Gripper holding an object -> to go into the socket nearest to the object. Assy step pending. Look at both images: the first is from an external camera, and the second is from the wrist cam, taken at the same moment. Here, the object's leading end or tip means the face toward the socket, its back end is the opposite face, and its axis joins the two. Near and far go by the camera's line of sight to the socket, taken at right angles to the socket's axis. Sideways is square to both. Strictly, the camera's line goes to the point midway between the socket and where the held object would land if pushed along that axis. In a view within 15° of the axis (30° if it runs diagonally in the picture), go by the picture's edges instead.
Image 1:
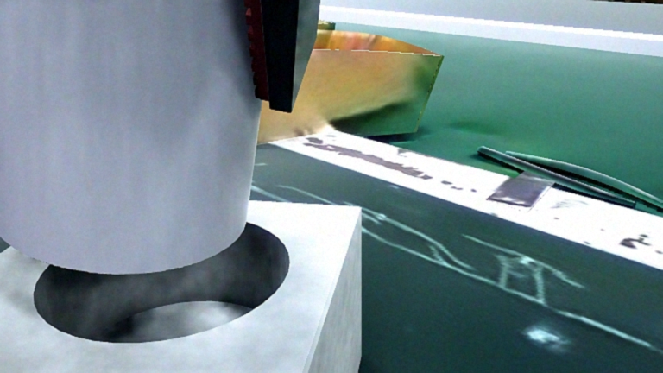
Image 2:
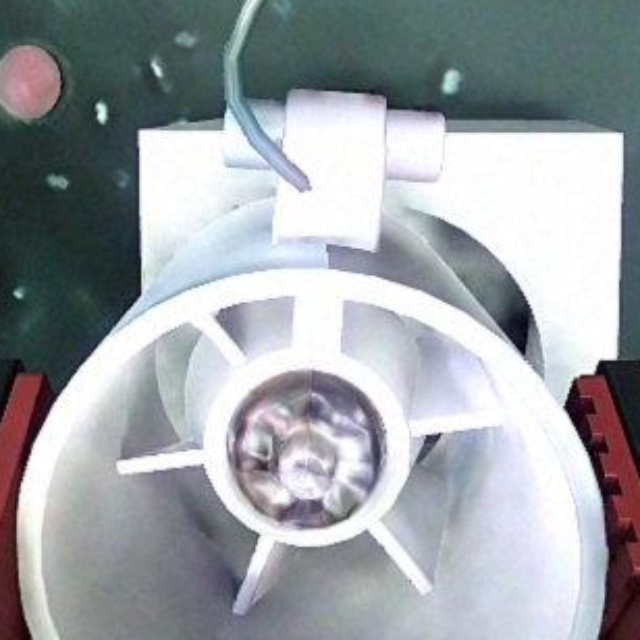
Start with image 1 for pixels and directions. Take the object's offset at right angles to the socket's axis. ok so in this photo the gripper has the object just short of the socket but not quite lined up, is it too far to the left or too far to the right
too far to the left

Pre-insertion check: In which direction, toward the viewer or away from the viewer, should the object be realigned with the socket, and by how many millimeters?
Toward the viewer, 8 mm

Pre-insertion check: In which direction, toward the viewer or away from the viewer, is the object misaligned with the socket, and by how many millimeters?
Away from the viewer, 8 mm

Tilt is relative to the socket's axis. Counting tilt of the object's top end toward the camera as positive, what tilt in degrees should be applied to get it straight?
-5°

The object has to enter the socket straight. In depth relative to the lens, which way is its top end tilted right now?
Toward the lens

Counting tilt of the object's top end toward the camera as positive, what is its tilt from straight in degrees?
5°

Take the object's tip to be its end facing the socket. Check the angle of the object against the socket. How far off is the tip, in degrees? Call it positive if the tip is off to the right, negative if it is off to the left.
-9°

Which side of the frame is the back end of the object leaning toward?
Right
